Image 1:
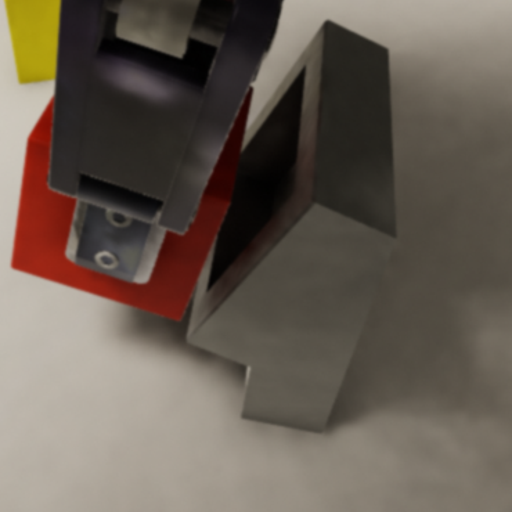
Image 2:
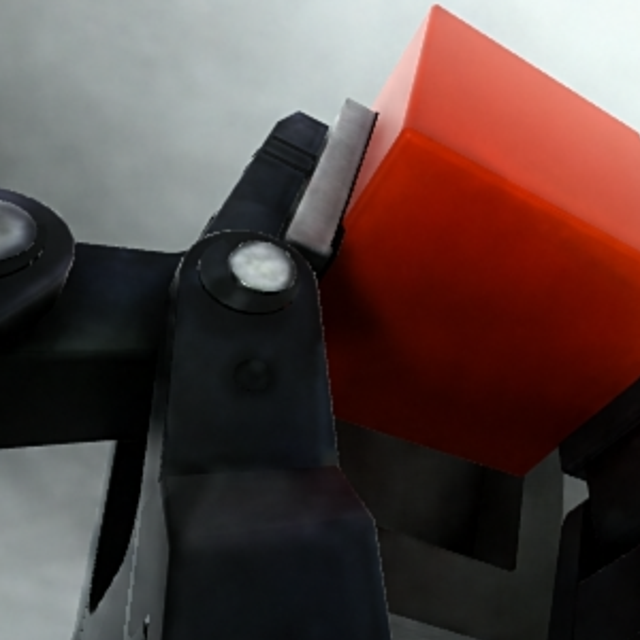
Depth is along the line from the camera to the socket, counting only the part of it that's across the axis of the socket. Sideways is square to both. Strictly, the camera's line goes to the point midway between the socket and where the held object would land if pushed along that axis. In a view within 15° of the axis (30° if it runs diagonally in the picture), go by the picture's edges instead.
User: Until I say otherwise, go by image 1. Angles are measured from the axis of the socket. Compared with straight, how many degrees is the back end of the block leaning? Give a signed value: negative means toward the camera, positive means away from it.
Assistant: +8.2°
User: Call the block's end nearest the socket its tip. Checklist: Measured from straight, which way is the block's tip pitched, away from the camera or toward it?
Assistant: The tip is pitched 8.2° toward the camera.
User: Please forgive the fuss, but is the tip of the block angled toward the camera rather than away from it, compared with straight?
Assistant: Yes
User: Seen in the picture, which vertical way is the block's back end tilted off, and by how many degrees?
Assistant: Down, 5.8°
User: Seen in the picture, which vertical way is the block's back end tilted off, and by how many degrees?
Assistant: Down, 5.8°
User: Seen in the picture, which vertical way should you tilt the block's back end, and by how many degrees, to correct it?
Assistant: Up, 5.8°
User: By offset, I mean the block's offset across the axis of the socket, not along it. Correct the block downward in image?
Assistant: No
